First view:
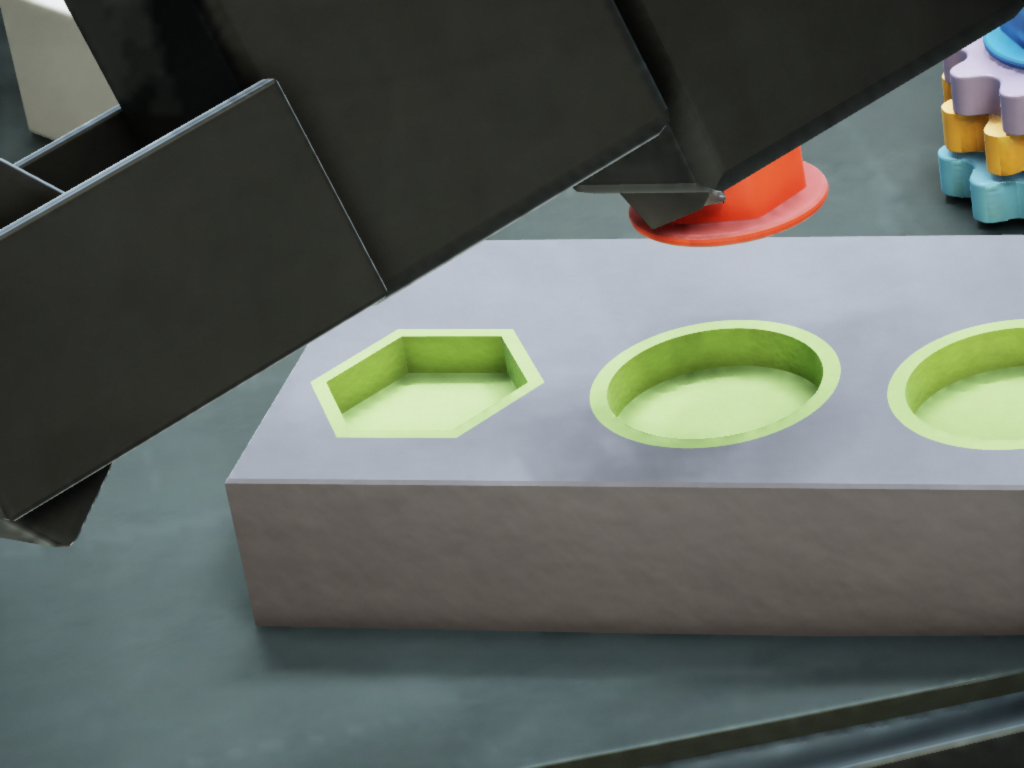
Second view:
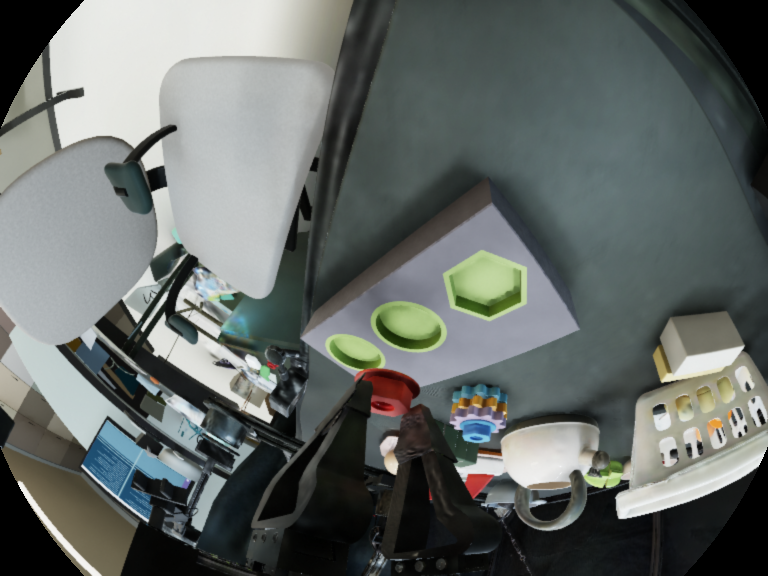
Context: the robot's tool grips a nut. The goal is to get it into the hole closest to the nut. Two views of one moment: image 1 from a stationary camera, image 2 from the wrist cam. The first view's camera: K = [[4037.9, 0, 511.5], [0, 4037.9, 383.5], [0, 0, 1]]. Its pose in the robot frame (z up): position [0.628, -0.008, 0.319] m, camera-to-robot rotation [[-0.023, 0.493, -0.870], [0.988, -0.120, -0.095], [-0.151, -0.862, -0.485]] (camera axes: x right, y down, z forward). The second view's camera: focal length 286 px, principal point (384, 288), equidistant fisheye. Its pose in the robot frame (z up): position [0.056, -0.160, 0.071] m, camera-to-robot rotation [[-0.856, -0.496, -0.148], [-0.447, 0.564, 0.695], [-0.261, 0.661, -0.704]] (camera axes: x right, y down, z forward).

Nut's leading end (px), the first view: (729, 206)
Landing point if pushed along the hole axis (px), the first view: (753, 377)
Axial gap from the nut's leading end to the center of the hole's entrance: 34.1 mm
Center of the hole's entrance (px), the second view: (407, 329)
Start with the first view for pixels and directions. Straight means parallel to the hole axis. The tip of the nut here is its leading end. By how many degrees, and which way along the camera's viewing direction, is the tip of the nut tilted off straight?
4° toward the camera
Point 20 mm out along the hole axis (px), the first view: (700, 283)
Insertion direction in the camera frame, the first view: [0.15, 0.86, 0.48]
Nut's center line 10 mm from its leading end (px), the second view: (383, 401)
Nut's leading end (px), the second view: (387, 384)
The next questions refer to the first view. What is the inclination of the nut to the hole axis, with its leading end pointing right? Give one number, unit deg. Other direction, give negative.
1
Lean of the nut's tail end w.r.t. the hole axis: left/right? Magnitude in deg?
Left, 1°
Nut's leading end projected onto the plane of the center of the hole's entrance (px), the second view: (402, 334)
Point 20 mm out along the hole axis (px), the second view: (400, 357)
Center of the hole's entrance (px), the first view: (714, 382)
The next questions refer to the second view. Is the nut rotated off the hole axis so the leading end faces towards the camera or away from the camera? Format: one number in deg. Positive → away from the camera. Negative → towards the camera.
-1
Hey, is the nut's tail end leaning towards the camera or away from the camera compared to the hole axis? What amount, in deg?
Away, 1°
